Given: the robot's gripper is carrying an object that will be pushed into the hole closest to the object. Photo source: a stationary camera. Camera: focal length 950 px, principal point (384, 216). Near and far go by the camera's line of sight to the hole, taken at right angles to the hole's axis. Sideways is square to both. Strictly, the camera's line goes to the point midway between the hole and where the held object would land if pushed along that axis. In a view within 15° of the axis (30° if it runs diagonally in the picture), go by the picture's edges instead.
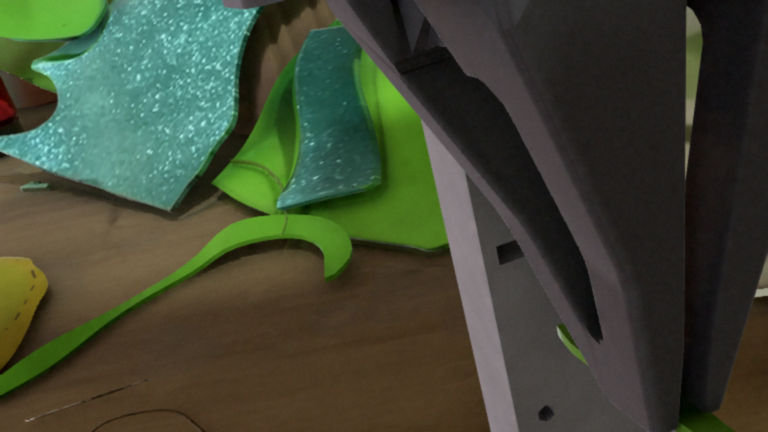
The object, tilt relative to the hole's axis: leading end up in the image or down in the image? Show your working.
Leading end at (562, 328)
30 mm back along its center line: (669, 400)
If it were straight, that would be at (655, 423)
The difference has a component of 26.2 px up in the image
At about 6.78 px/mm, that's 26.2 / 6.78 = 3.9 mm
Its rear end leans asin(3.9 / 30) = 7° that way, so its leading end points down in the image
Answer: down
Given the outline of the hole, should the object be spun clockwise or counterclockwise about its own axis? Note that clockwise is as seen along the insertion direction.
counterclockwise
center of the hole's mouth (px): (515, 249)
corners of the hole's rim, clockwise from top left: (495, 246), (531, 233), (534, 252), (499, 265)
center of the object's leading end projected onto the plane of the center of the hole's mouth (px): (510, 275)
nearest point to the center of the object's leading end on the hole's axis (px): (568, 299)
